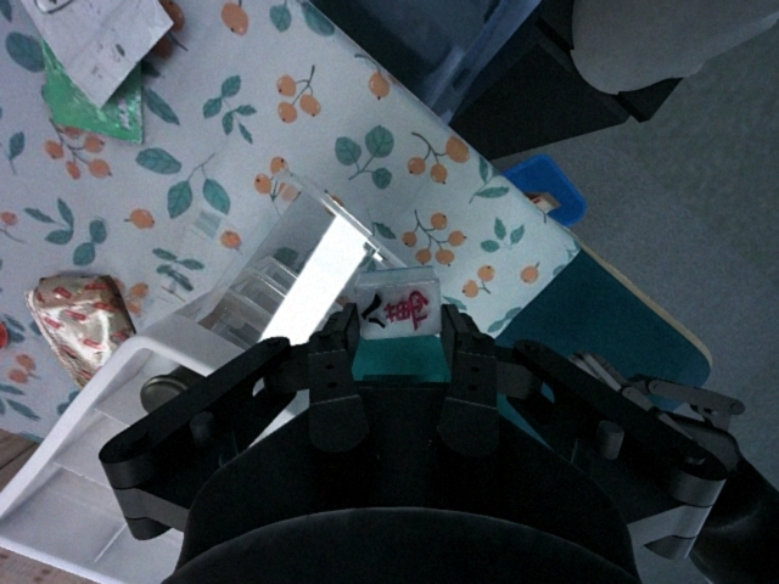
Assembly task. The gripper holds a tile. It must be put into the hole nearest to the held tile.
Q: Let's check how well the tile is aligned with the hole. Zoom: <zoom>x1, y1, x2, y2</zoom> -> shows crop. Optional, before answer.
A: <zoom>280, 240, 490, 450</zoom>
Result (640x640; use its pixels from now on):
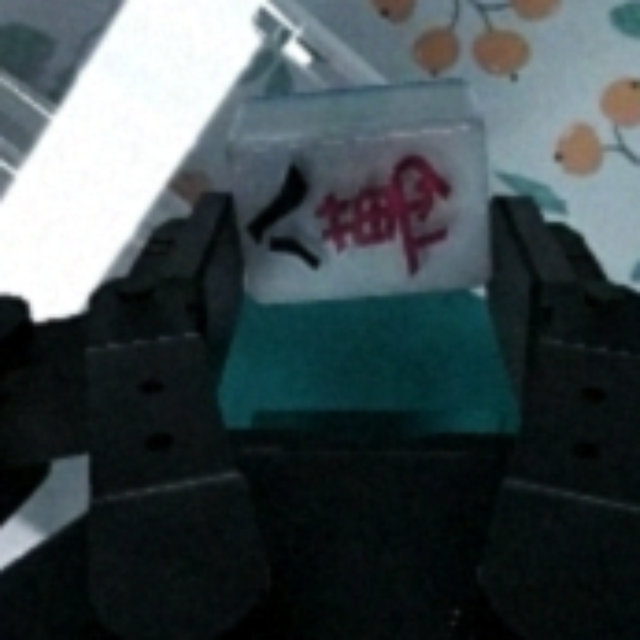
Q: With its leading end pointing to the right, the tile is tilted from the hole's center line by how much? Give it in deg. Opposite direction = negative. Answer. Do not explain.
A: 7
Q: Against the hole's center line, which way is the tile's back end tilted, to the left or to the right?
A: left
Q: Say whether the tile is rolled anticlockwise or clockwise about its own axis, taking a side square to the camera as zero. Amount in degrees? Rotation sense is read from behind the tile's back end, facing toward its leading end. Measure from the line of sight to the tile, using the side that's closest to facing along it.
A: 3 degrees clockwise
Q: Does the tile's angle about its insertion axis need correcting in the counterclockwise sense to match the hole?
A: Yes.
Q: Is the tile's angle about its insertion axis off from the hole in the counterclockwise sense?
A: No.
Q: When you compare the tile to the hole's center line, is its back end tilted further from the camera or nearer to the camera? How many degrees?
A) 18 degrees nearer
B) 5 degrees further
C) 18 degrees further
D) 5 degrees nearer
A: D
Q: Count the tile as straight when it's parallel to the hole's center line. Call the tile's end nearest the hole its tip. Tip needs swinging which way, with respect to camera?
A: Toward the camera.
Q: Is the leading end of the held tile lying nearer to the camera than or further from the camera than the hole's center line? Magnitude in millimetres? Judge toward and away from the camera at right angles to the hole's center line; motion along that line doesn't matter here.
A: 21 mm further
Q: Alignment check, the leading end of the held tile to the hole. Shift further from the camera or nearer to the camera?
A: nearer
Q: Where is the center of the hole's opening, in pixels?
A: (386, 454)
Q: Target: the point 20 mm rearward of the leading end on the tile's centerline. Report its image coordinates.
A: (360, 174)
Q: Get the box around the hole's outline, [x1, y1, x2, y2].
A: [244, 409, 541, 508]
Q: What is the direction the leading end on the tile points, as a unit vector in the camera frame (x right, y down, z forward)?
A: [0.11, 0.91, 0.40]
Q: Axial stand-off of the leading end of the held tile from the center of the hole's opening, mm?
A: 26 mm
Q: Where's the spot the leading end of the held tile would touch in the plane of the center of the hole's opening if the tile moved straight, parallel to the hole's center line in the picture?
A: (365, 385)
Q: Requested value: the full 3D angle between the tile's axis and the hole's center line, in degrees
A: 9
